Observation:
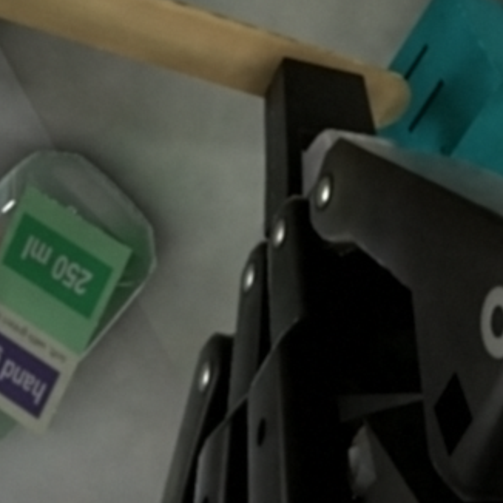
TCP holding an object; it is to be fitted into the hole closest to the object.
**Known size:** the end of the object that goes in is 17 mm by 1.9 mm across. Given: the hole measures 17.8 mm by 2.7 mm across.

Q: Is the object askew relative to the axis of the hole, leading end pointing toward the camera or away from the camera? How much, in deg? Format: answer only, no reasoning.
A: away, 1 degree
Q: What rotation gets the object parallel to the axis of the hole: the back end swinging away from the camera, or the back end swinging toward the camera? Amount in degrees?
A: away, 1 degree
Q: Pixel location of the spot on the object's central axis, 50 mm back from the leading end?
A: (231, 54)
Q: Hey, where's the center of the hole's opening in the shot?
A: (426, 106)
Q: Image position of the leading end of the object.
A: (405, 108)
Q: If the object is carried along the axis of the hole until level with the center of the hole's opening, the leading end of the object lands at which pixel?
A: (423, 113)
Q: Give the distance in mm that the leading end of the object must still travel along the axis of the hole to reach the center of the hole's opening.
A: 6.0 mm
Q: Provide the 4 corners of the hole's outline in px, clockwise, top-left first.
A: (441, 77), (444, 83), (410, 134), (408, 127)
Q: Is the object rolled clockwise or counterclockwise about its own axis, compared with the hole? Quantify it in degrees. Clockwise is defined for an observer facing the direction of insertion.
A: counterclockwise, 2 degrees
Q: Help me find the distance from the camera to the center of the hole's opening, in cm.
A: 18.5 cm
